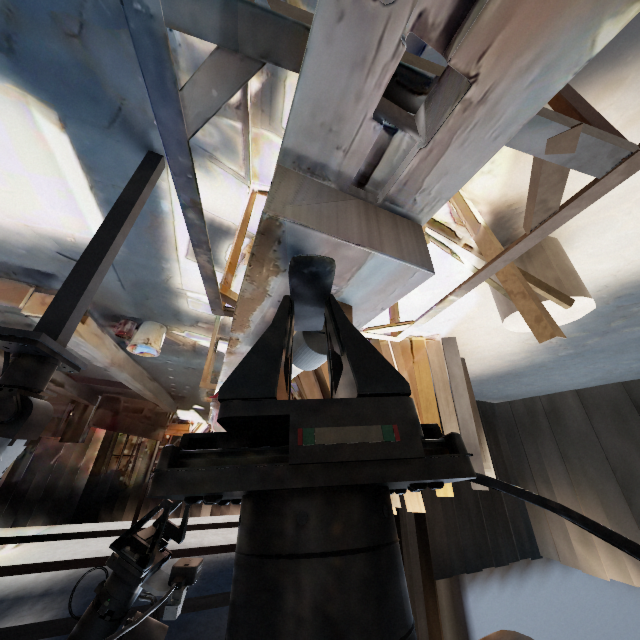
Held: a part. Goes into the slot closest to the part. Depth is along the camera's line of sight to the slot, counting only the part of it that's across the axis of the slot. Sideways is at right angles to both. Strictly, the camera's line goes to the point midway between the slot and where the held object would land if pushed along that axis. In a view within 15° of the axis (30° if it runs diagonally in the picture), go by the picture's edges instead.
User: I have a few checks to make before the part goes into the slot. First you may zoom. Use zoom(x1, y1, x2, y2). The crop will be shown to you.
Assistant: zoom(220, 230, 400, 410)
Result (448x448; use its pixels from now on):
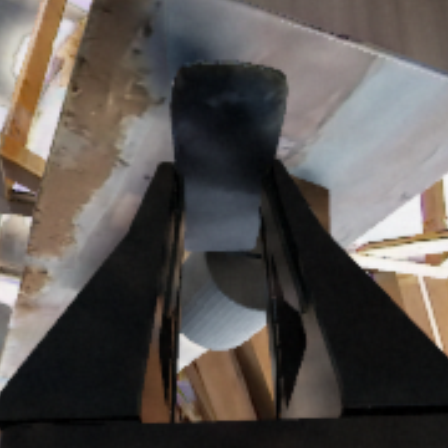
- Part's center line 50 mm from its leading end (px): (224, 164)
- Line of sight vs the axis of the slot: 32°
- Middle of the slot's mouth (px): (259, 256)
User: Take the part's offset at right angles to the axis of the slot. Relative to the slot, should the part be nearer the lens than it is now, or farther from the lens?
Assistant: Farther
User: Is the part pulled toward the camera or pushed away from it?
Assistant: pulled
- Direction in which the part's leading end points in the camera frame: [-0.07, 0.46, 0.89]
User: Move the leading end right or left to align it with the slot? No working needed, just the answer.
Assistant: Right
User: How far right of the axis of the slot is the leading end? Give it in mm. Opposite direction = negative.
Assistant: -11.0
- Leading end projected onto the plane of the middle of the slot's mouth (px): (215, 254)
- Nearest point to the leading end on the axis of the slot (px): (263, 251)
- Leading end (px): (219, 250)
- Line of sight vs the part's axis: 25°
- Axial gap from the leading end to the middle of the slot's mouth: 3.9 mm
